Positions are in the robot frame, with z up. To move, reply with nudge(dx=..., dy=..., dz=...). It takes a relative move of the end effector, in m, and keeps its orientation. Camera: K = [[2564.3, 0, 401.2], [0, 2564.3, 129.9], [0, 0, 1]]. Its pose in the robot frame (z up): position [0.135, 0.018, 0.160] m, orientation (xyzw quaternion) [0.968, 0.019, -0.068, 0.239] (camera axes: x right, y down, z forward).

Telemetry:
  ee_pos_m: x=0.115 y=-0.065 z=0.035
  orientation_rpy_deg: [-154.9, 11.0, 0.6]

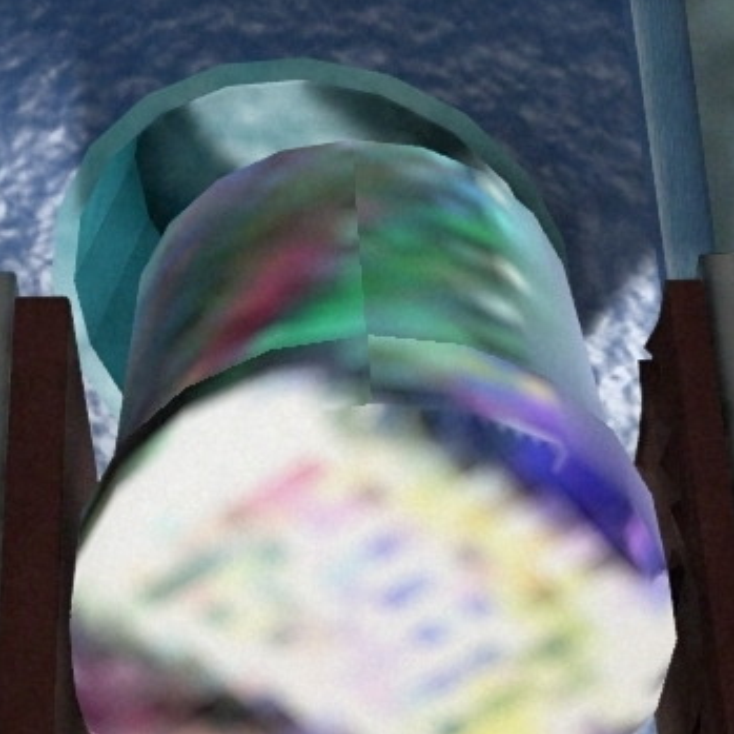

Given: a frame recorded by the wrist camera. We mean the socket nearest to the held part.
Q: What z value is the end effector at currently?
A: 0.035

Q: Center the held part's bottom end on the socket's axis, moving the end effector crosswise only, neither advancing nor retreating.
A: nudge(dx=-0.003, dy=0.000, dz=0.000)

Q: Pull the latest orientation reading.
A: [-154.9, 11.0, 0.6]

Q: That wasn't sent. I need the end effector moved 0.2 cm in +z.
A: nudge(dx=0.000, dy=0.000, dz=0.002)
